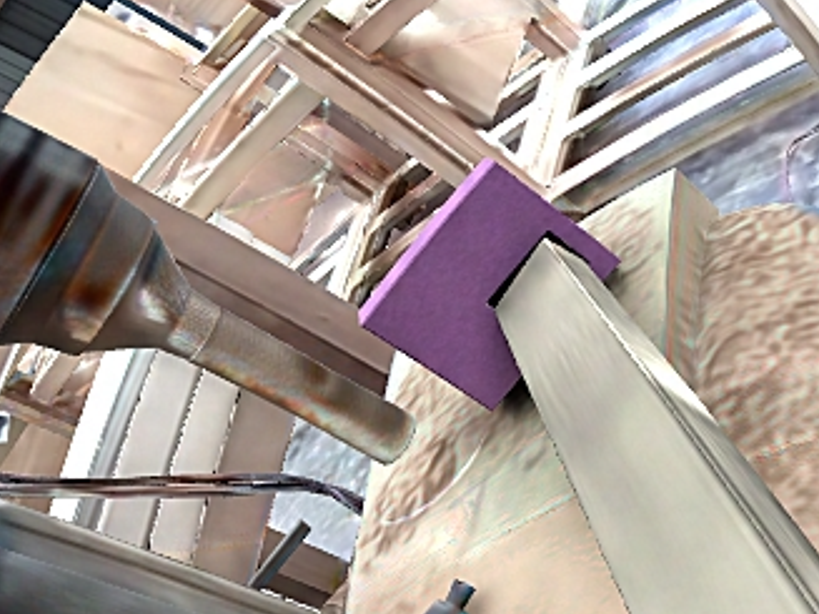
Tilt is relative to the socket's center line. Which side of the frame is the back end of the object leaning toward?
Left

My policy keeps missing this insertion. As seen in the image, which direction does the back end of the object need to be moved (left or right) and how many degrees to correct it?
Right, 1.6 degrees

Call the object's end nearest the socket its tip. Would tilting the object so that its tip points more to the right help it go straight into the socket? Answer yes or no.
no

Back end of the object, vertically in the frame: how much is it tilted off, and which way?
4.3°, down

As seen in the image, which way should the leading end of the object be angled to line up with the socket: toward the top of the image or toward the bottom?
bottom

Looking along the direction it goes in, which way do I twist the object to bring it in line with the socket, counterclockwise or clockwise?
Twist it 7.2° clockwise.
